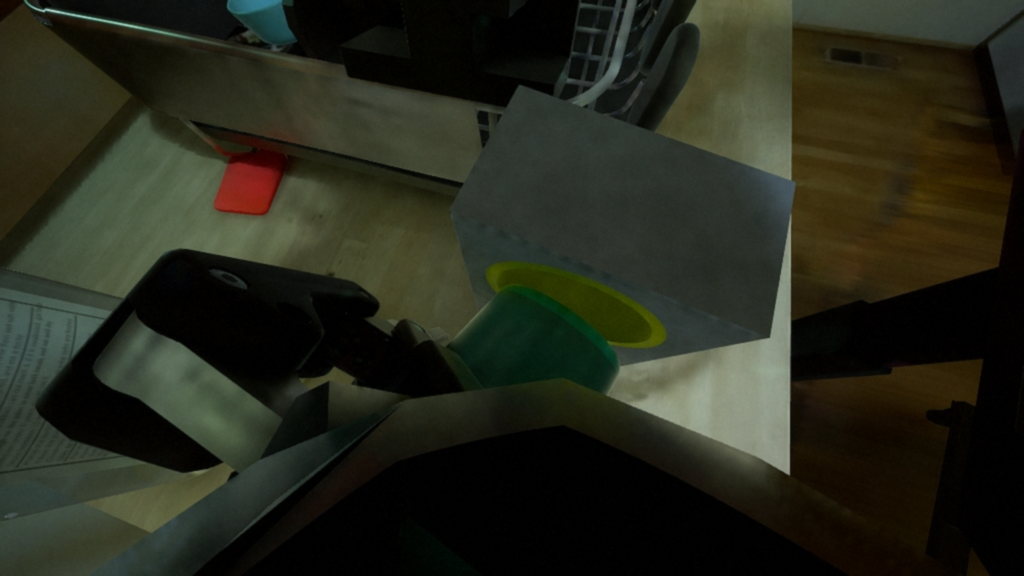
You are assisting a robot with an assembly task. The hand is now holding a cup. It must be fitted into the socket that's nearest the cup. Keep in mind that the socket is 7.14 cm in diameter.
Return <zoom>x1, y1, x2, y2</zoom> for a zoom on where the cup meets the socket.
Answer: <zoom>380, 200, 690, 510</zoom>
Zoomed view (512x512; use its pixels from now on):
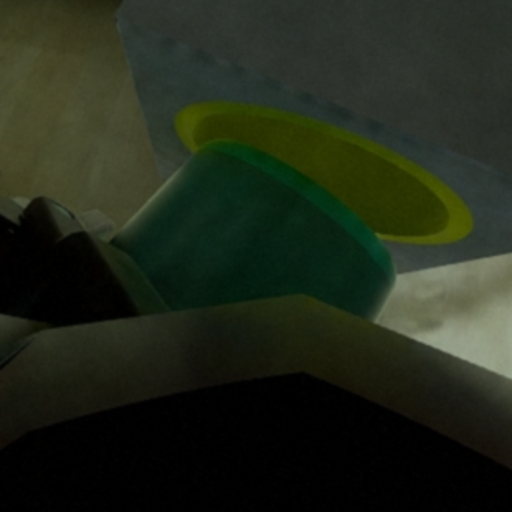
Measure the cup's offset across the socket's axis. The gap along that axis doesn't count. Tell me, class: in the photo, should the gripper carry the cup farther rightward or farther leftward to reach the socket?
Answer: It should carry it farther rightward.
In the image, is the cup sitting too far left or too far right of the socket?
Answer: Left
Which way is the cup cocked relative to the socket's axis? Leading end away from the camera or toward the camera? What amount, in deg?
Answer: away, 2°
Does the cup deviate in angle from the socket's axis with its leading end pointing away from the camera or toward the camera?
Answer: away
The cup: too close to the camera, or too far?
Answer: Too far
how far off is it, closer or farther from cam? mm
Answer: farther, 7.0 mm
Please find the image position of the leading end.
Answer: (295, 211)
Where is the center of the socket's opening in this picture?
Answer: (311, 181)
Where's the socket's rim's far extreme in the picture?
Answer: (299, 210)
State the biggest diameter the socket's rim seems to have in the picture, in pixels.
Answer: 273 px
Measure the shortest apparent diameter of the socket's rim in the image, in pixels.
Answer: 82 px
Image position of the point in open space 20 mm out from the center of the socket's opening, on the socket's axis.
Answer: (285, 249)
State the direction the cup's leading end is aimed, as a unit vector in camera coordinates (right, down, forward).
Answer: [0.60, -0.75, 0.27]
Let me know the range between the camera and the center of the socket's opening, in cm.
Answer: 14.6 cm
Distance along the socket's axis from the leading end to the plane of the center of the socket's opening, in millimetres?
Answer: 7.6 mm
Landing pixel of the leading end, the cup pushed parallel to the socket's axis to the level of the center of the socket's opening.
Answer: (304, 186)
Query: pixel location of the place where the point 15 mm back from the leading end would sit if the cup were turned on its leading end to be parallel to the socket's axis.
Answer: (276, 261)
